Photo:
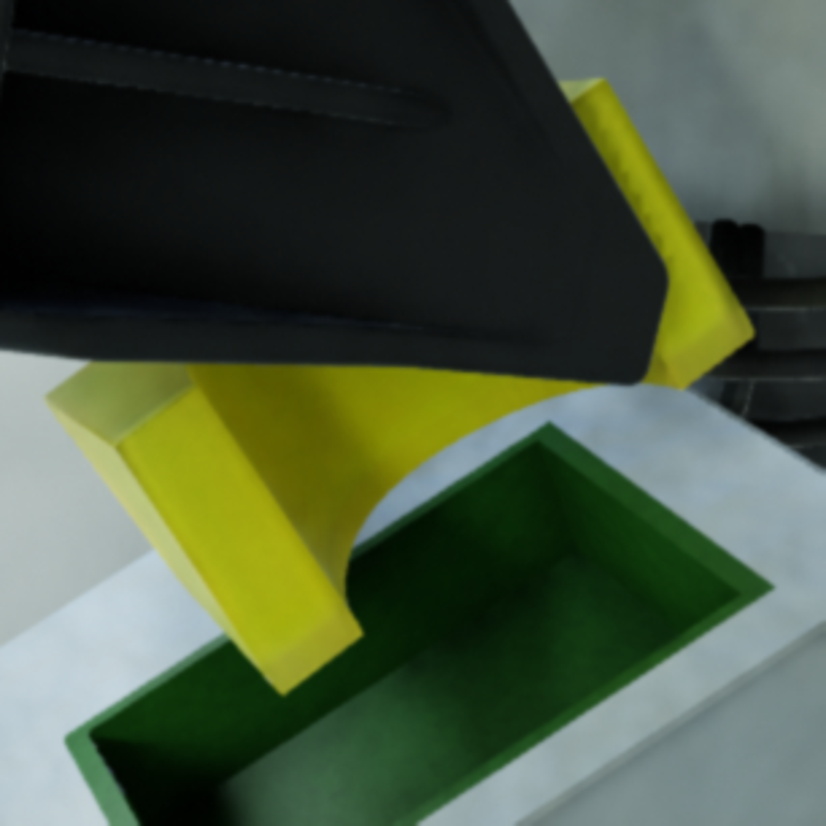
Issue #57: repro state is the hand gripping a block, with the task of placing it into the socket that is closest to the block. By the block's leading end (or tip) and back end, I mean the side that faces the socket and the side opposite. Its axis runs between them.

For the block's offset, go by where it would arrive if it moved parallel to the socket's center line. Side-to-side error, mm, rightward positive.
14.5 mm
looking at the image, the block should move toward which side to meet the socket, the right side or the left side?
the left side
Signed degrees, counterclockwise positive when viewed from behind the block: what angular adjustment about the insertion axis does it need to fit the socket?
-2
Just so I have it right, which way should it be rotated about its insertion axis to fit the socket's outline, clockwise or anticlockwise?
Clockwise
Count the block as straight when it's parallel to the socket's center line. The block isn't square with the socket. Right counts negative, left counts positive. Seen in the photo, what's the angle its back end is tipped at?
8°
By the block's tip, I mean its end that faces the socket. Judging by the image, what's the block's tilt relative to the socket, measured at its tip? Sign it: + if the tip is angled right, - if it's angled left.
8°
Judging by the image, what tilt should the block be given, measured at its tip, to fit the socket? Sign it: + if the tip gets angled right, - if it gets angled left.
-8°
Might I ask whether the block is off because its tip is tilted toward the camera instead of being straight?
Yes
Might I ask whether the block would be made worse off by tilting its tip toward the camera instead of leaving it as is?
Yes
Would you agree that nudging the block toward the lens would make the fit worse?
No
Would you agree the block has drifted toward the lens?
No
